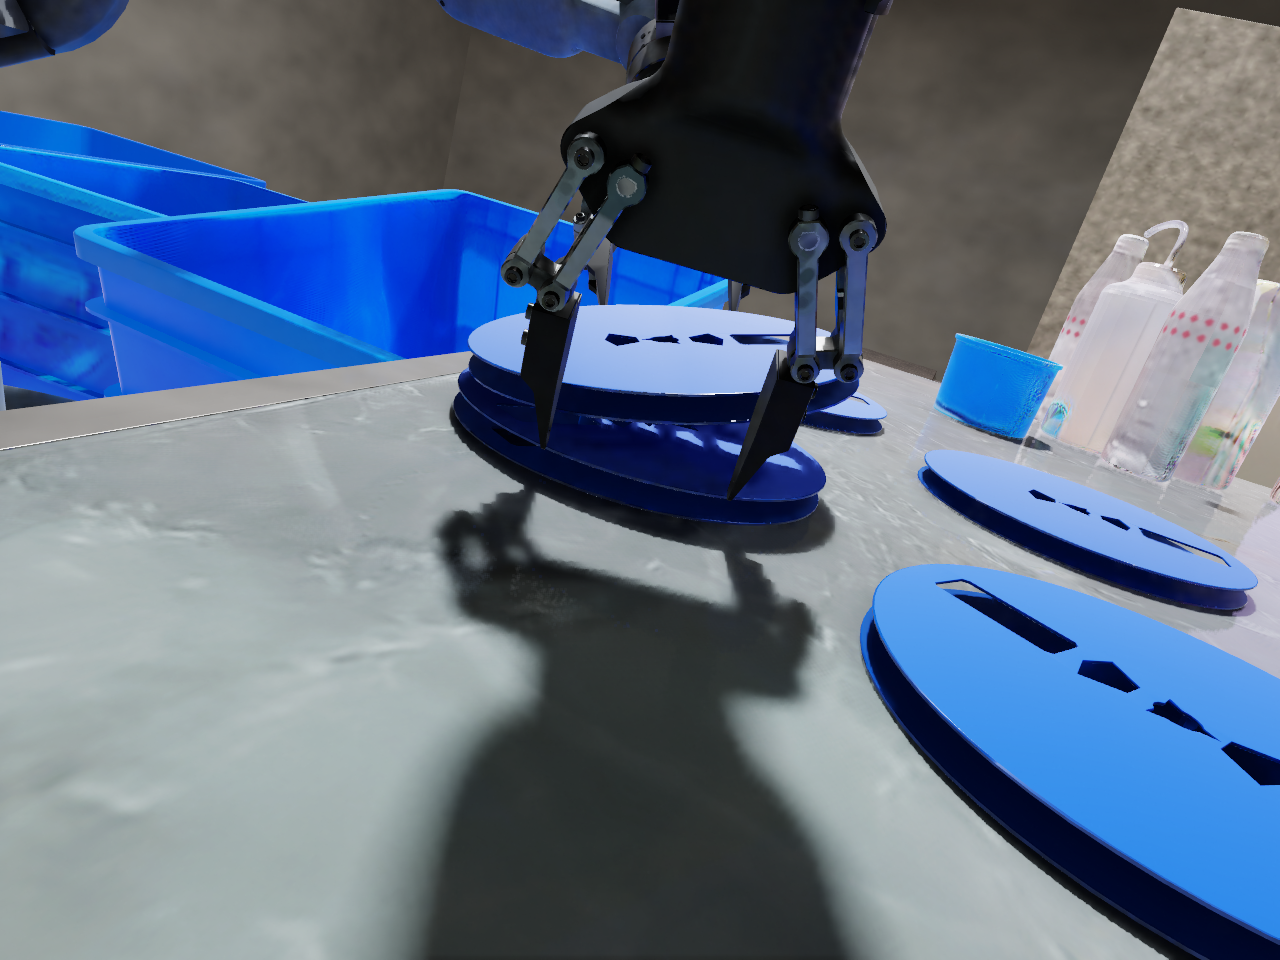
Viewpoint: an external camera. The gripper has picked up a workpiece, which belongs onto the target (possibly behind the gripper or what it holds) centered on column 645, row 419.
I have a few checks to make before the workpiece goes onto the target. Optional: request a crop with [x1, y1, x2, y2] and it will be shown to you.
[210, 0, 920, 710]
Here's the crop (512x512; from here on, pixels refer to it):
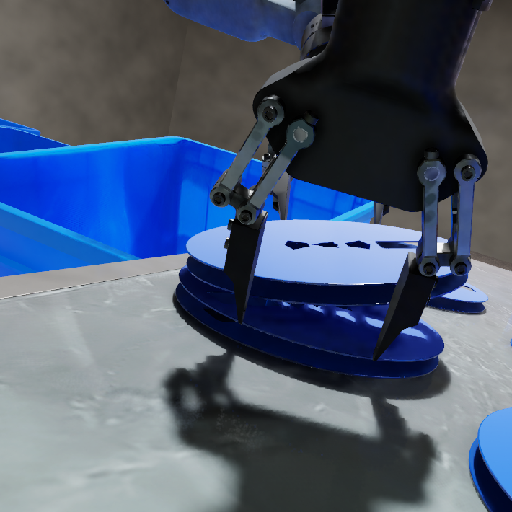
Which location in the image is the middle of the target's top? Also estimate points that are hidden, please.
(314, 302)
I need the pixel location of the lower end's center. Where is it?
(326, 262)
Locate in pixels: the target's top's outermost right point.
(443, 339)
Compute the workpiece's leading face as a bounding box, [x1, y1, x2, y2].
[186, 234, 468, 306]
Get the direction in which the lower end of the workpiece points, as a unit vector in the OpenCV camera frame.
[-0.04, 0.92, 0.38]
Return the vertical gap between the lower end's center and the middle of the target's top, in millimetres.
27.7
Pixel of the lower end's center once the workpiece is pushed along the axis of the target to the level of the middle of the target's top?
(315, 302)
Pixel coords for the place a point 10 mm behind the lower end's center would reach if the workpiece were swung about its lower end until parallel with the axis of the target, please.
(331, 247)
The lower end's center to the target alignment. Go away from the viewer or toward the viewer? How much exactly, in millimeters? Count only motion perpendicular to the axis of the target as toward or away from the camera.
Hard to tell from this view: somewhere between 2.0 mm toward and 10.0 mm away. A closer look or another angle would help.
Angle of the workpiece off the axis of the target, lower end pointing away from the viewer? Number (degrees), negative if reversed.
4
